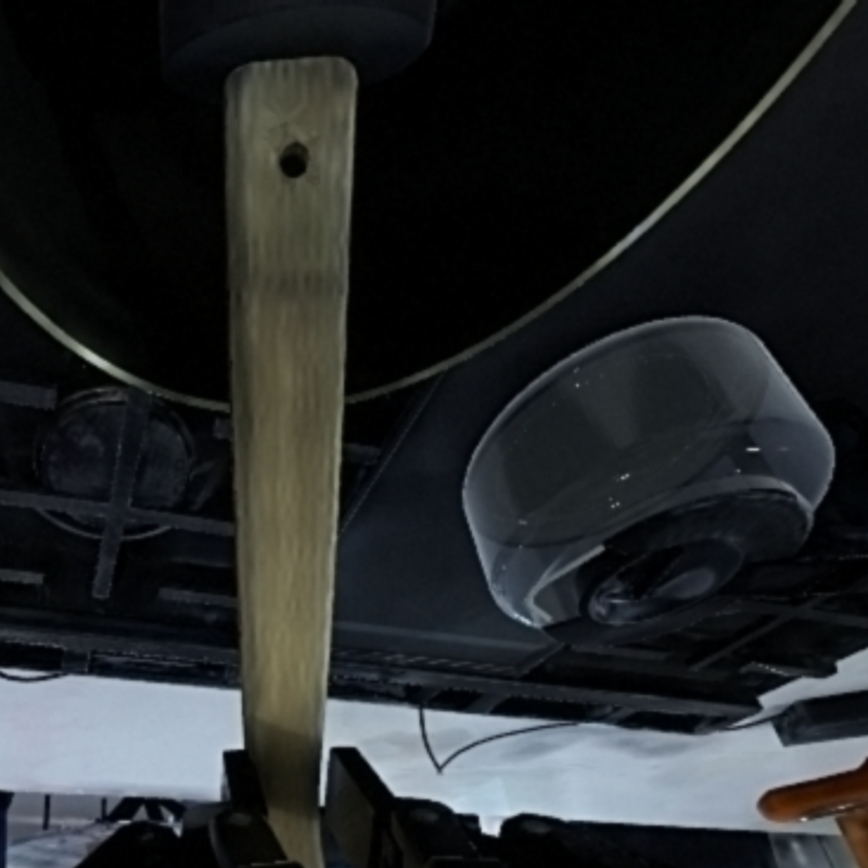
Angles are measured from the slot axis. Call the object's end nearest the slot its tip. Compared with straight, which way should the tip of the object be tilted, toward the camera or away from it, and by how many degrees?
Toward the camera, 22°
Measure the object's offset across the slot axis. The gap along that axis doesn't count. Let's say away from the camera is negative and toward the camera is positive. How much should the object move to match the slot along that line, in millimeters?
-12.1 mm
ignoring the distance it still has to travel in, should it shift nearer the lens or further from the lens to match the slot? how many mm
further from the lens, 12.1 mm
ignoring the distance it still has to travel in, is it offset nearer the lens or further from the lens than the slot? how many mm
nearer the lens, 12.1 mm
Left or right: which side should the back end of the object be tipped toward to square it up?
Left
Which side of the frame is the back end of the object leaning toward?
Right
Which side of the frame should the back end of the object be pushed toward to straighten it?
Left
